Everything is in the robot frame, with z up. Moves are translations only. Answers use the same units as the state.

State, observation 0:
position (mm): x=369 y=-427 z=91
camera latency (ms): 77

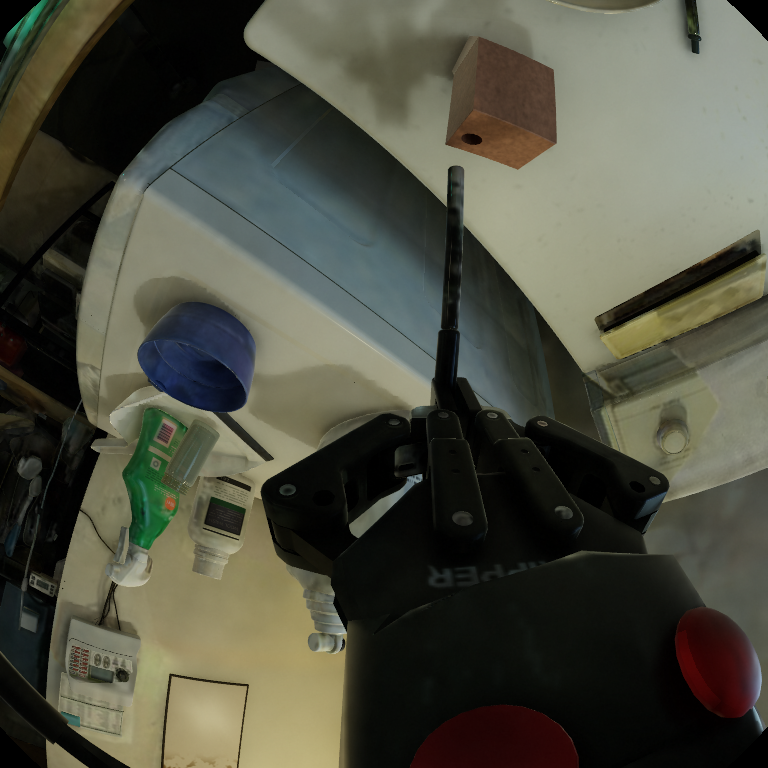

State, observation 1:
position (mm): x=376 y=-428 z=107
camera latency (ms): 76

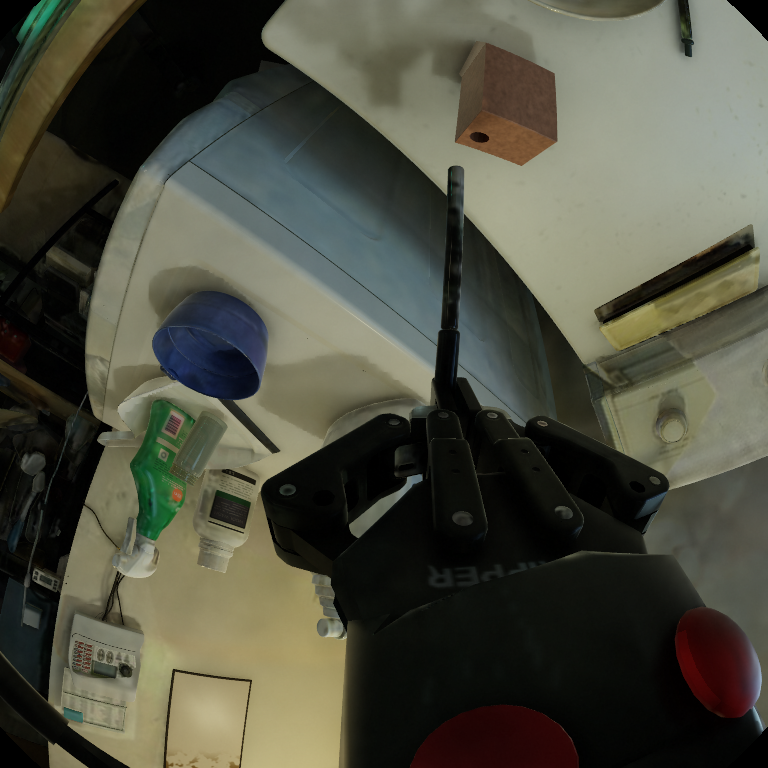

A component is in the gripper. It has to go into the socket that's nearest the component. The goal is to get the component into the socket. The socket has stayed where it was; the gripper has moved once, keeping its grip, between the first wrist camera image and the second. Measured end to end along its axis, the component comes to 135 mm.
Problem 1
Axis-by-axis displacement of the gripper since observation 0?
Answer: x=7 y=-1 z=16

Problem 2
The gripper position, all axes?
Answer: x=376 y=-428 z=107

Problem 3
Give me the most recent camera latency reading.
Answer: 76 ms
